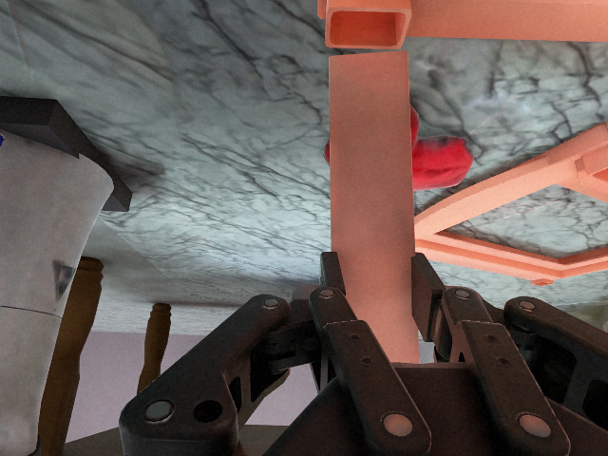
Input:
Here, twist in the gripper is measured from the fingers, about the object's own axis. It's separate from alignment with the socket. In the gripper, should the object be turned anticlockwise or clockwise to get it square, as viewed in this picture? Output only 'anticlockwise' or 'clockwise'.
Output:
clockwise
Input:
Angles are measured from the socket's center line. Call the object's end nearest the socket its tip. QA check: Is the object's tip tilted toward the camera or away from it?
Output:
The tip is tilted 15° toward the camera.
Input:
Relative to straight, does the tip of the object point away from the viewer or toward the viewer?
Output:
toward
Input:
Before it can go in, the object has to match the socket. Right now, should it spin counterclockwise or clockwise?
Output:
clockwise
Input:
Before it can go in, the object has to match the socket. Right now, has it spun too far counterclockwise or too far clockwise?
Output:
counterclockwise
